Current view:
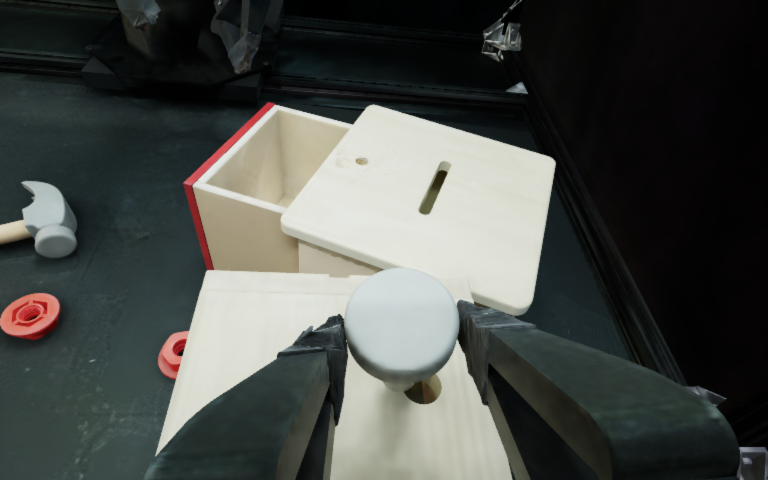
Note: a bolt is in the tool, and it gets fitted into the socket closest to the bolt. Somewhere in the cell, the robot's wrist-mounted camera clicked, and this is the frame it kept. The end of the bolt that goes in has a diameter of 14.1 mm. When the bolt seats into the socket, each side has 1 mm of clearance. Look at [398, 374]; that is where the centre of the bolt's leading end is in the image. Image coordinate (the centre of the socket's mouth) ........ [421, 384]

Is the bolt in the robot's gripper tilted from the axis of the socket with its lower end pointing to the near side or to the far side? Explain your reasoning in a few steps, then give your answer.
Lower end at [398, 374]
50 mm back along its center line: [401, 323]
If it were straight, that would be at [420, 297]
The difference has a component of 28.8 px to the near side
At about 2.65 px/mm, that's 28.8 / 2.65 = 10.9 mm
Its rear end leans asin(10.9 / 50) = 13° that way, so its lower end points to the far side
=> far side
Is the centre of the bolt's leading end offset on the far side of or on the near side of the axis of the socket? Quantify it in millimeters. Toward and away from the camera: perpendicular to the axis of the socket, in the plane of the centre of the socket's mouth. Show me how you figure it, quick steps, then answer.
Lower end at [398, 374], socket at [421, 384]
Gap along the axis ≈ 10.2 mm
Pushed straight in, it lands at [395, 386]
Its miss has a component of 10.9 px to the near side
Scale that way ≈ 2.26 px/mm
Offset = 10.9 / 2.26 = 4.8 mm
=> near side, 4.8 mm
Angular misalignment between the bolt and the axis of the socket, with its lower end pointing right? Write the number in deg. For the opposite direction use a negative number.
3
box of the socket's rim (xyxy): [402, 366, 441, 404]
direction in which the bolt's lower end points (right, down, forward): [0.01, 0.54, 0.84]
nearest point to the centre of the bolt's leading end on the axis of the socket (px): [426, 372]
